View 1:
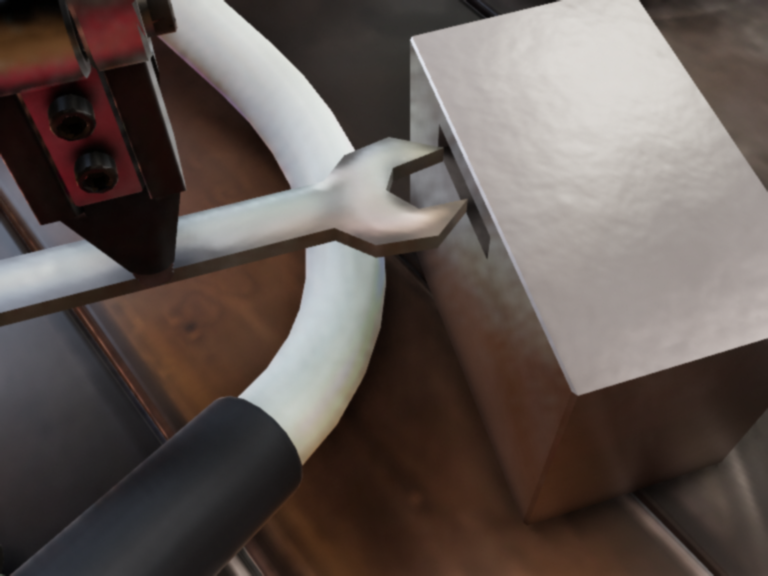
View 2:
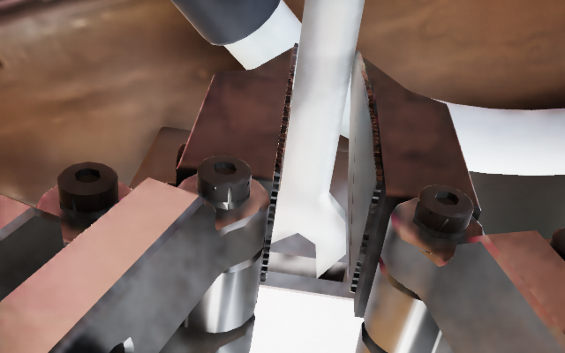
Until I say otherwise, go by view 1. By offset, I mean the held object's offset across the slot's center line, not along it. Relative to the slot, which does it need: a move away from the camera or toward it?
away

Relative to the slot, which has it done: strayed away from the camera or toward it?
toward

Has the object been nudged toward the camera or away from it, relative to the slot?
Toward it

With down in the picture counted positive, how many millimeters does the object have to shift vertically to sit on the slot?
2.2 mm
